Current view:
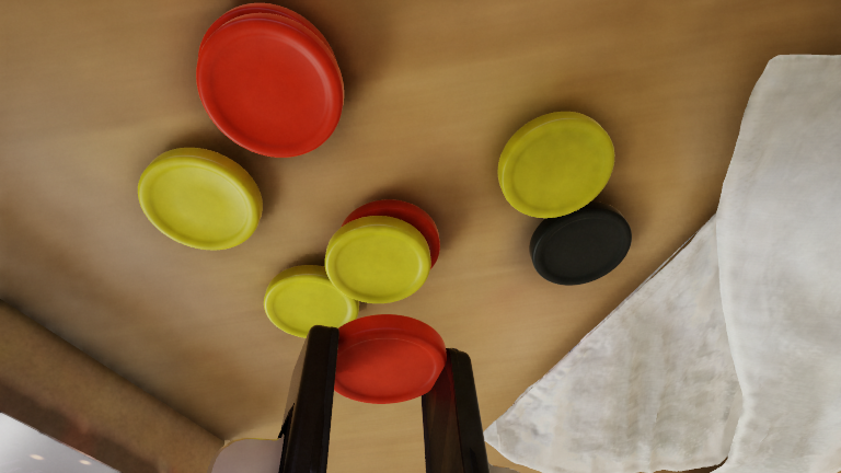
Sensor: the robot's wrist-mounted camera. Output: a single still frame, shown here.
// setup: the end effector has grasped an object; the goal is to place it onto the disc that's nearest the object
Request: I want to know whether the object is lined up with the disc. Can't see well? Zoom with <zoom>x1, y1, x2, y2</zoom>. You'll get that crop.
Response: <zoom>300, 130, 570, 400</zoom>
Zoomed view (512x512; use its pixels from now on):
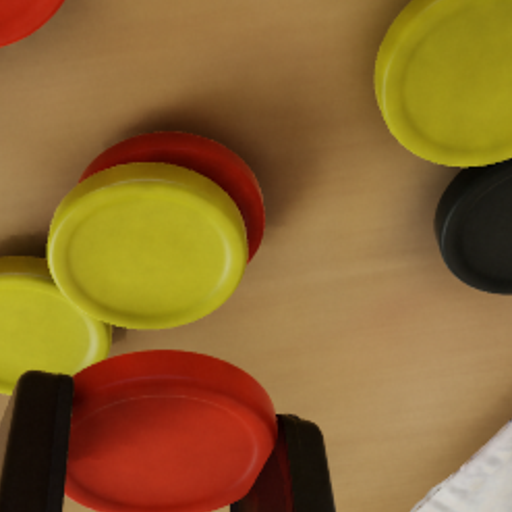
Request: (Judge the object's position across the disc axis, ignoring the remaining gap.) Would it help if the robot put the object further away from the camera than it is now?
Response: No
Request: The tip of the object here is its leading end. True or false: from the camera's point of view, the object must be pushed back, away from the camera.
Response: False
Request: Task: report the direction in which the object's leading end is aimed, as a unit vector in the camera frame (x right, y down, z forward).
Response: [-0.07, -0.63, 0.77]
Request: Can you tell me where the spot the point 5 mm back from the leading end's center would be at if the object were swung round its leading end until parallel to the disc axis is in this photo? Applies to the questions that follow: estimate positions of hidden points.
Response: (160, 454)
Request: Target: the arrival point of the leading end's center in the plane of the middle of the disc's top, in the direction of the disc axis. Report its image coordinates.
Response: (160, 287)
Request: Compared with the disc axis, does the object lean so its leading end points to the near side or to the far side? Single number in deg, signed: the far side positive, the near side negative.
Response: -1
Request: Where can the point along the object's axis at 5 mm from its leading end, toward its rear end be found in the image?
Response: (160, 454)
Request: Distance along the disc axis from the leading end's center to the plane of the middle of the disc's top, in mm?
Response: 26.7 mm
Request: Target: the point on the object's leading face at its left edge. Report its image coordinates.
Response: (42, 424)
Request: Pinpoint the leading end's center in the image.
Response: (160, 422)
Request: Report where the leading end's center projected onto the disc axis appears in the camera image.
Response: (145, 397)
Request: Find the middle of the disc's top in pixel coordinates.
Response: (148, 262)
